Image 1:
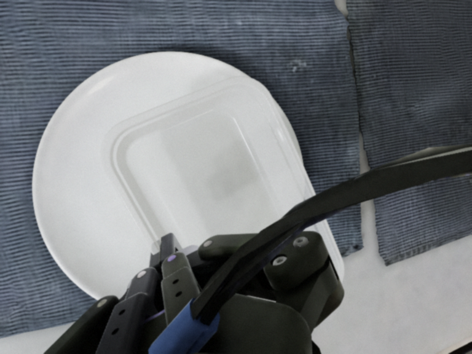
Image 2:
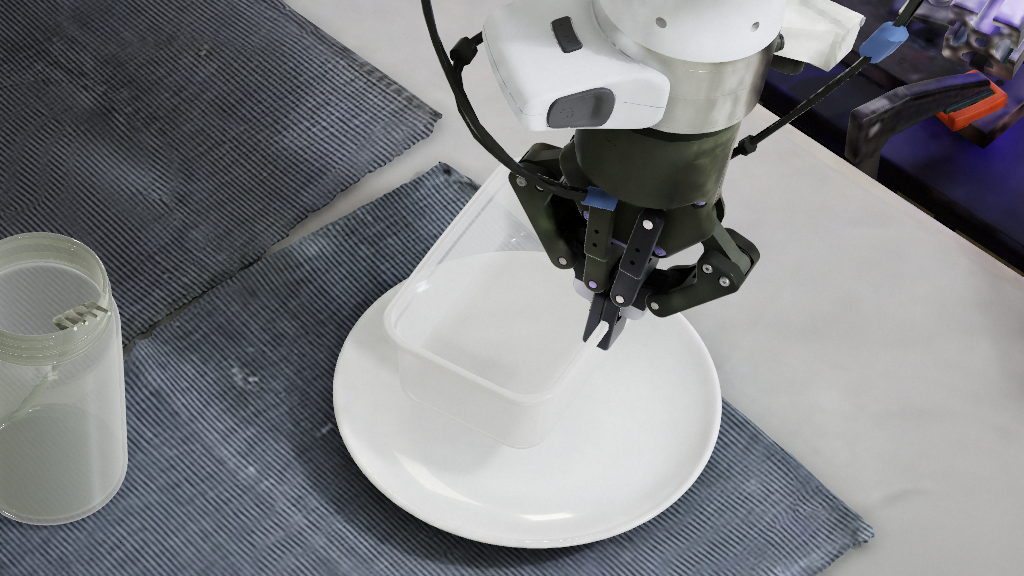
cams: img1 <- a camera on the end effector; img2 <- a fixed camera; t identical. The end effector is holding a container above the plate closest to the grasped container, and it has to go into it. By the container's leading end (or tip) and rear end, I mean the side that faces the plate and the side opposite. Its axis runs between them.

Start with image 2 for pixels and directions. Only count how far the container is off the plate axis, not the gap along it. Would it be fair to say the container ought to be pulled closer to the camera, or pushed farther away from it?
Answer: pulled
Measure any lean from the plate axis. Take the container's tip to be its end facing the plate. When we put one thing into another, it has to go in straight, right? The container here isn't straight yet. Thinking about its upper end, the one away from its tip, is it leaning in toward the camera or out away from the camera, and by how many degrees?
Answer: Out away from the camera, 2 degrees.
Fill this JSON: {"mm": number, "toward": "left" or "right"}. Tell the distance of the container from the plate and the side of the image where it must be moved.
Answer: {"mm": 4.2, "toward": "right"}
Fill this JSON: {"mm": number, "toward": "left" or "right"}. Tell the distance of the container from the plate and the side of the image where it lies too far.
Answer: {"mm": 4.2, "toward": "left"}
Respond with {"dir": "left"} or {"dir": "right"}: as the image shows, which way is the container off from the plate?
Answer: {"dir": "left"}
